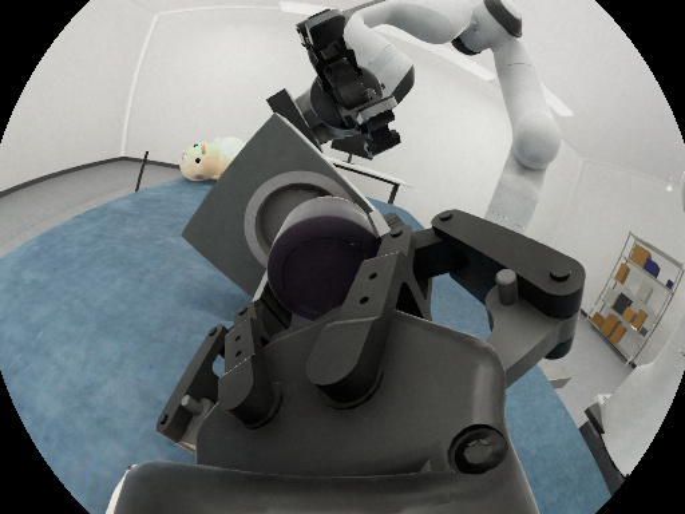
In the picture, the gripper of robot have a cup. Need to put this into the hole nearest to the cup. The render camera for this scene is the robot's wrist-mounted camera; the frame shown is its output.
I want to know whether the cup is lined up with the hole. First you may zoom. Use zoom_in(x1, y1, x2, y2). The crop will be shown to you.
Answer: zoom_in(210, 80, 460, 330)
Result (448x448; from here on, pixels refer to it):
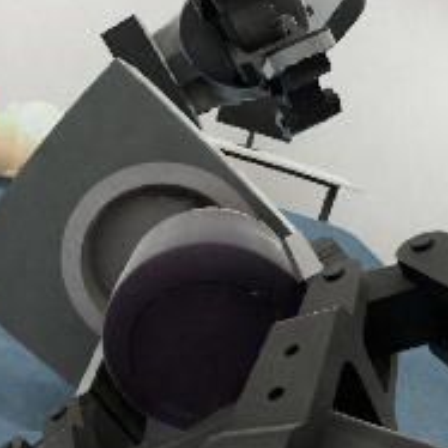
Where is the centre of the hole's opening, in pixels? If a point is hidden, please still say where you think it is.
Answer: (162,268)
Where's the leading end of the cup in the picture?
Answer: (212,291)
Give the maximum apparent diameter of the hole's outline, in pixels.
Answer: 169
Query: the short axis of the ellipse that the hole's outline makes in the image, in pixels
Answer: 158
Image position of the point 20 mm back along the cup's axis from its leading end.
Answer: (211,317)
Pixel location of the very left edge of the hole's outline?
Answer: (80,251)
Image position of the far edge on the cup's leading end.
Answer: (196,363)
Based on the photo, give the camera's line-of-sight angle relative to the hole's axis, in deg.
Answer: 20.3
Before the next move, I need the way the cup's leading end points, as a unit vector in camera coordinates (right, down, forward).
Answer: [-0.03, -0.43, 0.90]
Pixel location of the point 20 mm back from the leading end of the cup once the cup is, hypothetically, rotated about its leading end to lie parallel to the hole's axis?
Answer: (211,316)
